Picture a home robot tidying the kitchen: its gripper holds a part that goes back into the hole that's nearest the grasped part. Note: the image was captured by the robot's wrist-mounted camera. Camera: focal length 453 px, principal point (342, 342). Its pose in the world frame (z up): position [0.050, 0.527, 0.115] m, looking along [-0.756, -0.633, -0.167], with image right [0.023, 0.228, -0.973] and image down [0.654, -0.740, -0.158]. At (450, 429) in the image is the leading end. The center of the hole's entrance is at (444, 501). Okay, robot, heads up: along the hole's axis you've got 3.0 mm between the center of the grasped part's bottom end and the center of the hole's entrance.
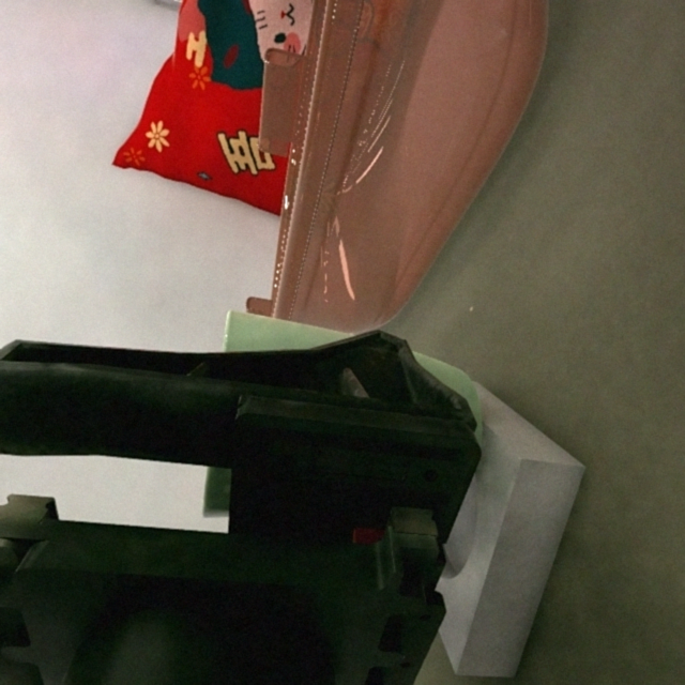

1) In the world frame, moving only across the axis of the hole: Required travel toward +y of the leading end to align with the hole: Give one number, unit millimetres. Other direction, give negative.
-25.3
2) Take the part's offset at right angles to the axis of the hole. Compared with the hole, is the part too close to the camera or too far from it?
Too close
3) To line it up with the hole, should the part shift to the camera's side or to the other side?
the other side
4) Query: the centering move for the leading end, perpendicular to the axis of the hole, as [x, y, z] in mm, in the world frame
[20.6, -25.3, 0.0]
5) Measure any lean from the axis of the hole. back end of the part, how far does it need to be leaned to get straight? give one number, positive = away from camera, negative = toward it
+4°
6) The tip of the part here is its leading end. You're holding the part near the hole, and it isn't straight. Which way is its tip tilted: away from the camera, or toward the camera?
away
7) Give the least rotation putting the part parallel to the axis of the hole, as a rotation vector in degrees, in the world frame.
[2, -5, 0]
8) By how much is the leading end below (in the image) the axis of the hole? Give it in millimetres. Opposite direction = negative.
-31.5
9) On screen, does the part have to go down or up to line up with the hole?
Down
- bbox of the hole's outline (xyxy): [419, 432, 477, 579]
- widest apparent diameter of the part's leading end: 127 px
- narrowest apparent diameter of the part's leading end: 62 px
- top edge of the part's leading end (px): (451, 368)
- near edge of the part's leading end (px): (485, 428)
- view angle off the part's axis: 62°
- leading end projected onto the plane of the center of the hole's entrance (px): (456, 430)
